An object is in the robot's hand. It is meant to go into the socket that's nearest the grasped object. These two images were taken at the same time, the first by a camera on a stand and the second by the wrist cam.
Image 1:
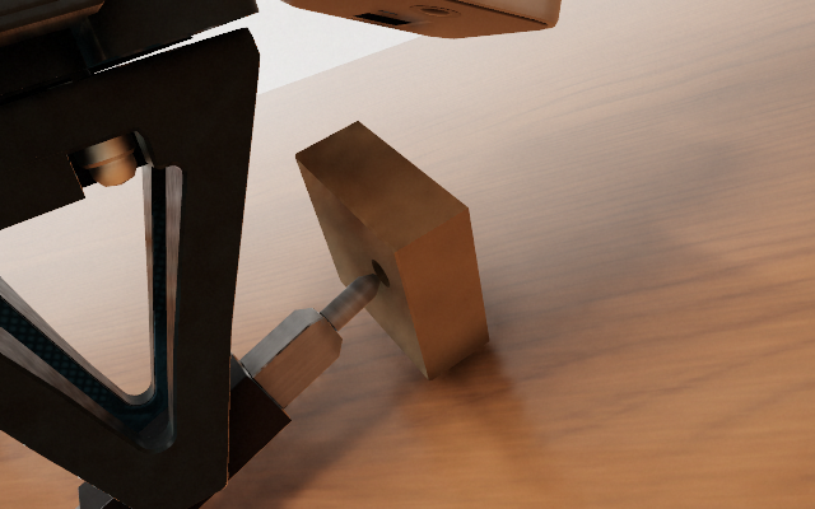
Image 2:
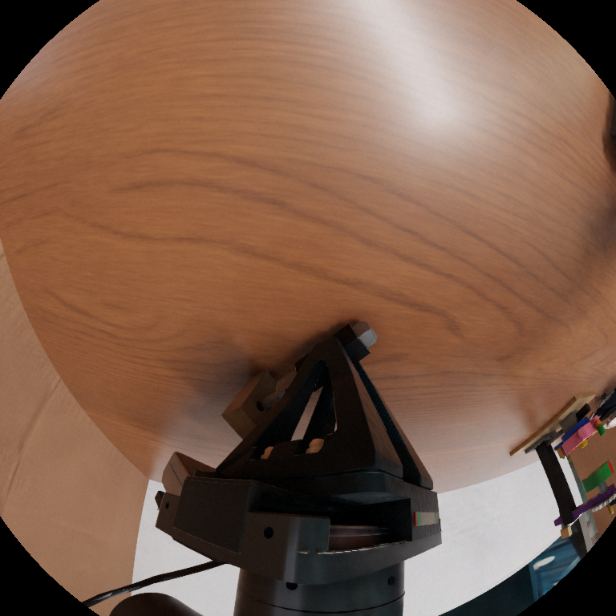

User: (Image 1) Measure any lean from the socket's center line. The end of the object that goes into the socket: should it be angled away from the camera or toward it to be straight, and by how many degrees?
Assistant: Away from the camera, 4°
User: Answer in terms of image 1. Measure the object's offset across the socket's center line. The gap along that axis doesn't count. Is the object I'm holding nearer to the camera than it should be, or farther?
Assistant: It's farther than it should be.
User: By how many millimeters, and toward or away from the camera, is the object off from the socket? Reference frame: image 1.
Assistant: 1.6 mm away from the camera.
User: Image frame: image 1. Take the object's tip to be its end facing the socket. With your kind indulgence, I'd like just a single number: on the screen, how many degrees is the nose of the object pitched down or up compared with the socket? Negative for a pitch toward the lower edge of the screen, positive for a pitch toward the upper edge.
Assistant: +11°
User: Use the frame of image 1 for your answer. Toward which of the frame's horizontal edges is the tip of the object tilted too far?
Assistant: Toward the top edge
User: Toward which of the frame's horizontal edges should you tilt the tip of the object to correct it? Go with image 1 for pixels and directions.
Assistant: Toward the bottom edge
